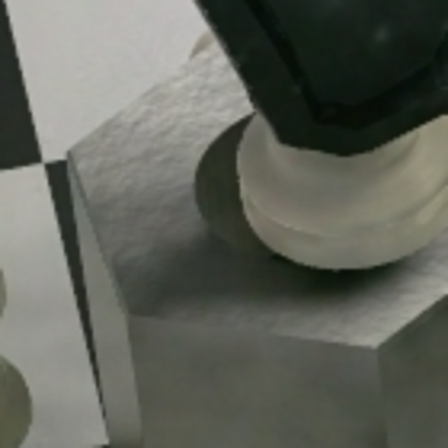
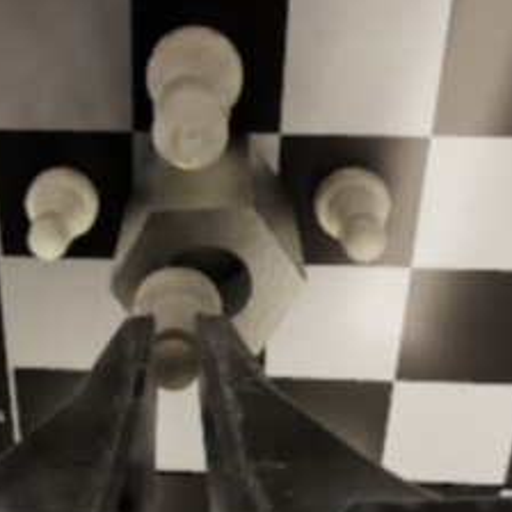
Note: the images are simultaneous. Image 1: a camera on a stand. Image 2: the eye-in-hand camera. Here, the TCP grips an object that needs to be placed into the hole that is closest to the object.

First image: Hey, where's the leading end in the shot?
(354, 194)

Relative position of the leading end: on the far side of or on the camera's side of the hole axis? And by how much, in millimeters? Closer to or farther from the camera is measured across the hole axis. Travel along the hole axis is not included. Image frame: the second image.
2.7 mm to the far side

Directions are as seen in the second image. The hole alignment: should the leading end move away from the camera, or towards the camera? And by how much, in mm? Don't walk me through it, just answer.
2.7 mm towards

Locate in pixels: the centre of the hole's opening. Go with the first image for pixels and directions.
(310, 179)

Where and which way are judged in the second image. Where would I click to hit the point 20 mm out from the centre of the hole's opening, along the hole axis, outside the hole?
(205, 346)

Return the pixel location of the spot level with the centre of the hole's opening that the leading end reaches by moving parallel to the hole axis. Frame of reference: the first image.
(358, 221)

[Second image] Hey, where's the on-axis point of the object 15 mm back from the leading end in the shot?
(174, 348)

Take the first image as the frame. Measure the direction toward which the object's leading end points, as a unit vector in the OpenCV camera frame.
[0.19, 0.72, 0.66]

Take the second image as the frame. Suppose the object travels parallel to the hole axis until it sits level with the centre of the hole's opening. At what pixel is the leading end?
(178, 296)

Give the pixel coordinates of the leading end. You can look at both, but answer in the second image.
(177, 304)

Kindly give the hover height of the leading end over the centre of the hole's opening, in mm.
2.7

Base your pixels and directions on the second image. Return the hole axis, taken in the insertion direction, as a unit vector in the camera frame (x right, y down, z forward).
[0.07, -0.46, 0.89]

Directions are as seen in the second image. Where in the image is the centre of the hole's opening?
(206, 285)
